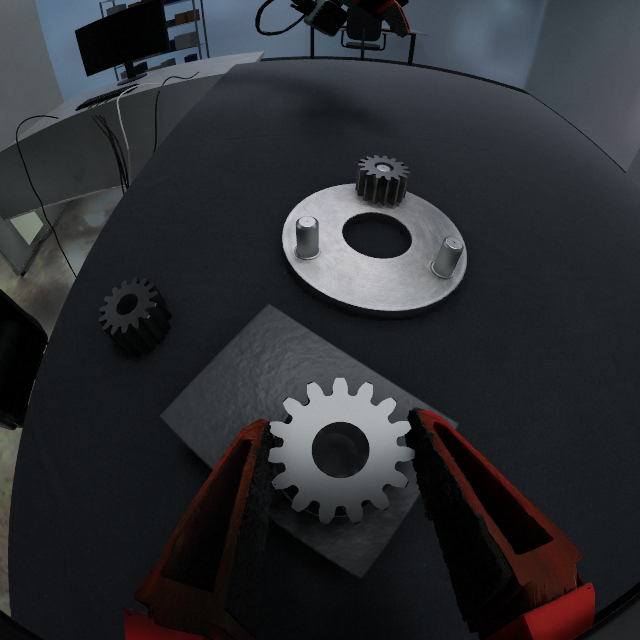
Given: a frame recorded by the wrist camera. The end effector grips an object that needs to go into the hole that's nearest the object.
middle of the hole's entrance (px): [333, 456]
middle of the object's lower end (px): [335, 454]
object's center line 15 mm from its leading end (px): [338, 451]
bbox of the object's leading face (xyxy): [275, 396, 395, 512]
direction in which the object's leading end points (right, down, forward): [-0.01, 0.46, 0.89]
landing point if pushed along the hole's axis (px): [334, 457]
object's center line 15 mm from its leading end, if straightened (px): [337, 446]
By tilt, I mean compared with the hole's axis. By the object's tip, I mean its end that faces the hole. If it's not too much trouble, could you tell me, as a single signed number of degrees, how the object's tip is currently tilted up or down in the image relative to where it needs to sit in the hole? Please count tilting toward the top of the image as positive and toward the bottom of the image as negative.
+6°
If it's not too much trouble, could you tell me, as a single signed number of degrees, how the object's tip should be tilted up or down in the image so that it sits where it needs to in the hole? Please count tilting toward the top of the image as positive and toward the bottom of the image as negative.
-6°
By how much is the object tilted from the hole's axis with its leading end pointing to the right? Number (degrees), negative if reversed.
0
